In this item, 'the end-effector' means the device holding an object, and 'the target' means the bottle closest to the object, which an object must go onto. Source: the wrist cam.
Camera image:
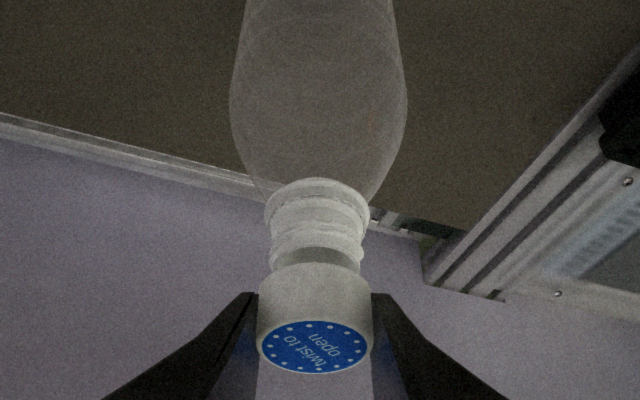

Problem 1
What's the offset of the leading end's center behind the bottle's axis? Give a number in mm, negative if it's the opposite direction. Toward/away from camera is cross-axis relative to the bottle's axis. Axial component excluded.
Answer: -2

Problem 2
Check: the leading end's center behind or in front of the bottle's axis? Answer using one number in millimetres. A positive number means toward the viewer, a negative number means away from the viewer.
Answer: 2

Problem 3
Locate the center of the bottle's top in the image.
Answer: (316, 271)

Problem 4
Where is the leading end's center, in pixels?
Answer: (314, 296)

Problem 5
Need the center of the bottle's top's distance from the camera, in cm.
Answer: 16.0 cm

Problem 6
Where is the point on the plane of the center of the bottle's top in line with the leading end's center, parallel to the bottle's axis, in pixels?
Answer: (315, 266)

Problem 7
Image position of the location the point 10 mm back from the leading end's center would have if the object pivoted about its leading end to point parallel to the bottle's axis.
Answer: (314, 329)

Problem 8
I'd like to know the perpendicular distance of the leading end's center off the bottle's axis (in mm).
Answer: 2
